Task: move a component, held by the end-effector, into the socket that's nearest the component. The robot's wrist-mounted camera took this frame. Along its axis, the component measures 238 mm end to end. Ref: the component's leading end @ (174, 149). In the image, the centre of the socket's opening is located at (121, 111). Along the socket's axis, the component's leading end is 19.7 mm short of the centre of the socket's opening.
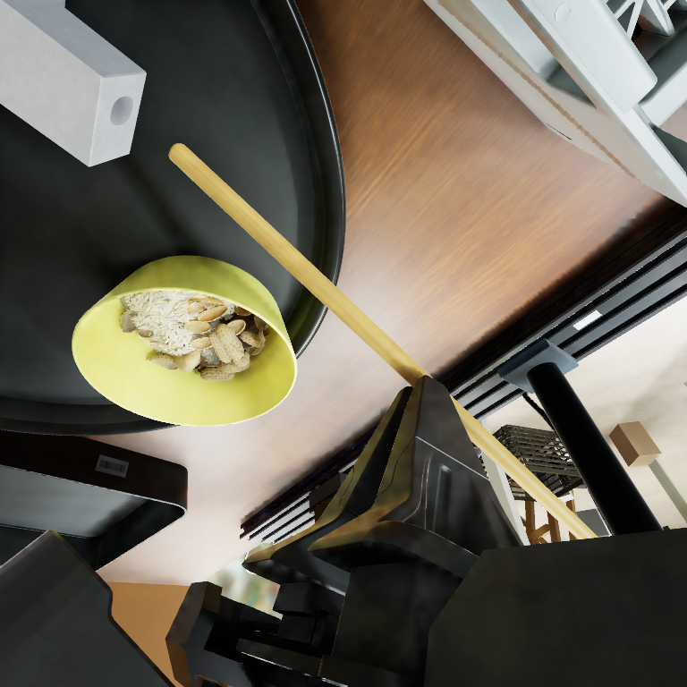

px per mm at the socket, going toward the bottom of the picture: 3.0
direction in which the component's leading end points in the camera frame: [-0.73, -0.68, -0.06]
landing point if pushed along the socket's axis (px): (125, 112)
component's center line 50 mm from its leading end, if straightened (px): (290, 237)

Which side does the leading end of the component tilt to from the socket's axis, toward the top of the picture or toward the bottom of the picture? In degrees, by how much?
up, 6°

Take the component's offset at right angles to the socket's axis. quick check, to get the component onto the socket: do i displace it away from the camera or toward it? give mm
toward the camera, 2 mm

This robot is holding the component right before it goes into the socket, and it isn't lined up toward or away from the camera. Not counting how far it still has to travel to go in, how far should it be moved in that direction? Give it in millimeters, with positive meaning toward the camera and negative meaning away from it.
+2 mm

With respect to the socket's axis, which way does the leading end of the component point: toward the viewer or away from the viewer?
away
